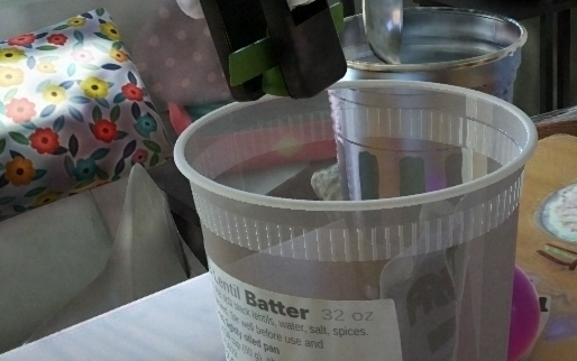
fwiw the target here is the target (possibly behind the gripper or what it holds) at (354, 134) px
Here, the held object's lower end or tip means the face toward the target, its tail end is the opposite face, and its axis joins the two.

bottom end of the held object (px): (292, 88)
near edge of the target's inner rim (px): (362, 200)
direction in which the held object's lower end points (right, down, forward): [0.04, 0.94, 0.34]
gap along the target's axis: 25 mm
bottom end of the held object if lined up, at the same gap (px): (350, 60)
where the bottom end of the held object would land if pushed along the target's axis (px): (298, 166)
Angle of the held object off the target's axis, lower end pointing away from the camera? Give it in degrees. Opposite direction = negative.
-1
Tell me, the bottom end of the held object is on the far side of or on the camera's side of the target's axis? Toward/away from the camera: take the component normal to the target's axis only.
camera's side
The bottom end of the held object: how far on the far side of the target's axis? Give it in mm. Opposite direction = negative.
-25
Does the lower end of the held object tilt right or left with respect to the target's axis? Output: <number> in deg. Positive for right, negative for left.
-1
